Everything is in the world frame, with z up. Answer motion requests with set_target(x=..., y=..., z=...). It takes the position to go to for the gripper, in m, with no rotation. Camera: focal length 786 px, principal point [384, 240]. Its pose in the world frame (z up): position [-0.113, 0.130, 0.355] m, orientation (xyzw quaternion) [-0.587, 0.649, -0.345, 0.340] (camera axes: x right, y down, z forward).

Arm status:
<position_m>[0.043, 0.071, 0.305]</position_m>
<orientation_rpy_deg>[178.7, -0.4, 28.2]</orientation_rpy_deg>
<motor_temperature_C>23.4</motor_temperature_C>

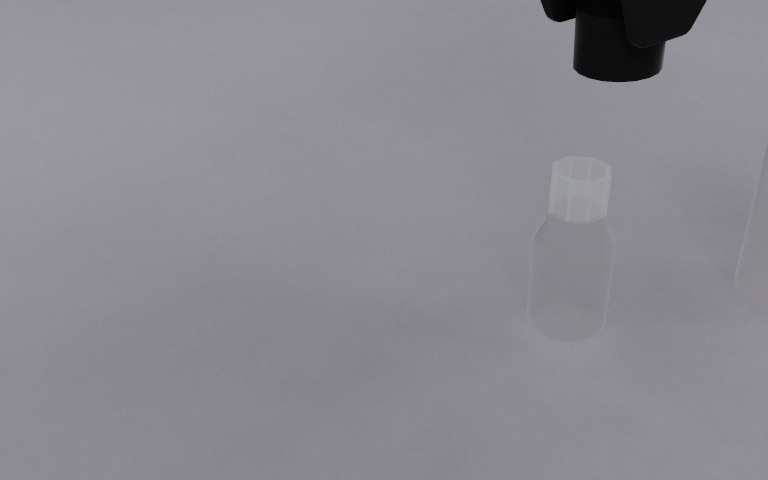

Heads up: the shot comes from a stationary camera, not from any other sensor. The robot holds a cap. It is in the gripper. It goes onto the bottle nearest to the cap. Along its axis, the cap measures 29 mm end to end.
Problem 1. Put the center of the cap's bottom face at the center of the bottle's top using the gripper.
set_target(x=0.043, y=0.076, z=0.281)
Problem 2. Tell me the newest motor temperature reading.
23.4 C
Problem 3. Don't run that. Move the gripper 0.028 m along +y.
set_target(x=0.043, y=0.099, z=0.305)
